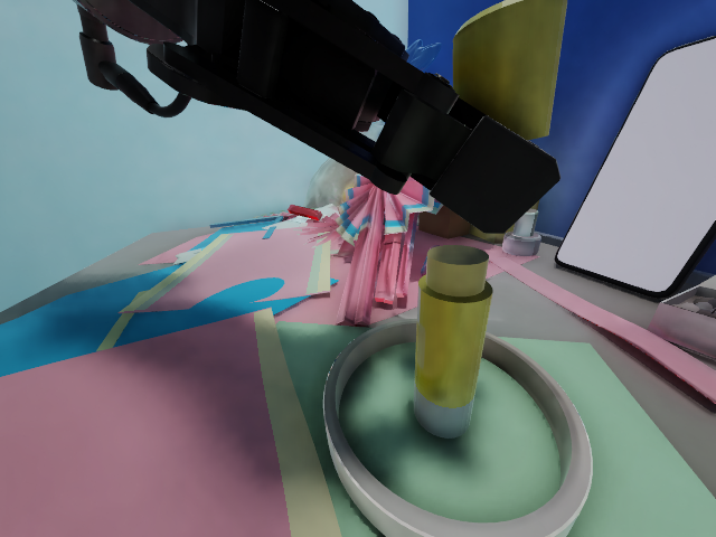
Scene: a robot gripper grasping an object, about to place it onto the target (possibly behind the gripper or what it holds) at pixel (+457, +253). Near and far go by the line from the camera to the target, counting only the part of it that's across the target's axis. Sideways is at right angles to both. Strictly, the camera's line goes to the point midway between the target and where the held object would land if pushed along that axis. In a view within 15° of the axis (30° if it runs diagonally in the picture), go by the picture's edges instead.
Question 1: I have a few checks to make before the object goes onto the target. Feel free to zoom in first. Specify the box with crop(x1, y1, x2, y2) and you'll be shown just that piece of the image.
crop(300, 0, 650, 350)
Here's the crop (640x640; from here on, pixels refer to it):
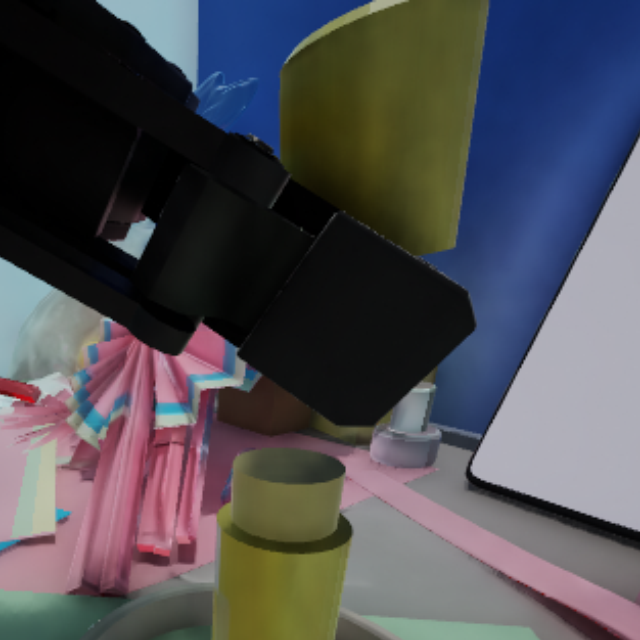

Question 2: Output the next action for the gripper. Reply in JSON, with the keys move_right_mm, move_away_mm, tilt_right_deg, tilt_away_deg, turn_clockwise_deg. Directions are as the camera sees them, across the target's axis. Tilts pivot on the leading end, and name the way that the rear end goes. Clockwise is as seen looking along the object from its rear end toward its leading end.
{"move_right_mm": -6.4, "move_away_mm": -6.7, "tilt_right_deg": 5, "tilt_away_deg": 4, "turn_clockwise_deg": 0}

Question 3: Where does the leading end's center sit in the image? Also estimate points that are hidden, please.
(360,261)

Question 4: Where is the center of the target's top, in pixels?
(287,463)

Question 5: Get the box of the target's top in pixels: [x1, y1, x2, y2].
[233, 447, 345, 484]

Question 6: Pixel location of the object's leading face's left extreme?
(280,274)

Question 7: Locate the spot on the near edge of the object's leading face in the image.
(364,264)

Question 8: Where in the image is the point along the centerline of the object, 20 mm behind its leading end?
(372,76)

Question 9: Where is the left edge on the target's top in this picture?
(233,459)

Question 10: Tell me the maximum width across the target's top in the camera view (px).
113 px

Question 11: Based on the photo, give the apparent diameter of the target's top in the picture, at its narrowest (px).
36 px

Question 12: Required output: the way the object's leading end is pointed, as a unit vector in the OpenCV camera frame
[0.16, 0.89, 0.42]

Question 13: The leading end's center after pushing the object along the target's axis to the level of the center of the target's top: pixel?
(333,453)
